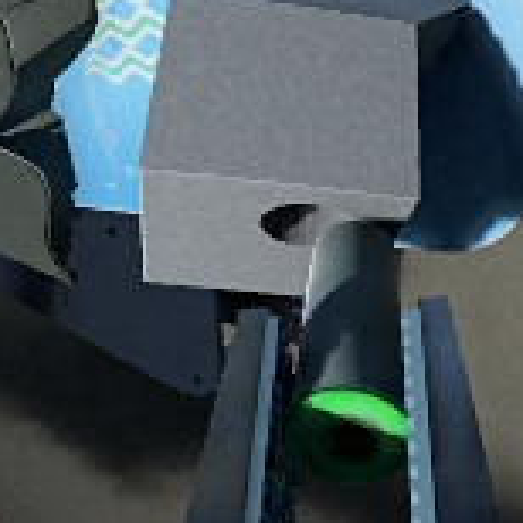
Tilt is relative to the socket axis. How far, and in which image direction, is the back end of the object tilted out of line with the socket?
2° to the left
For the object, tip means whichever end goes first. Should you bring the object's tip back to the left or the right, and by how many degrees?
The left, 2°
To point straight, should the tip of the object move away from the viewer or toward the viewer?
toward
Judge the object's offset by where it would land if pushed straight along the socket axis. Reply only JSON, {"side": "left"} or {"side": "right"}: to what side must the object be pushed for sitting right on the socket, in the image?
{"side": "left"}
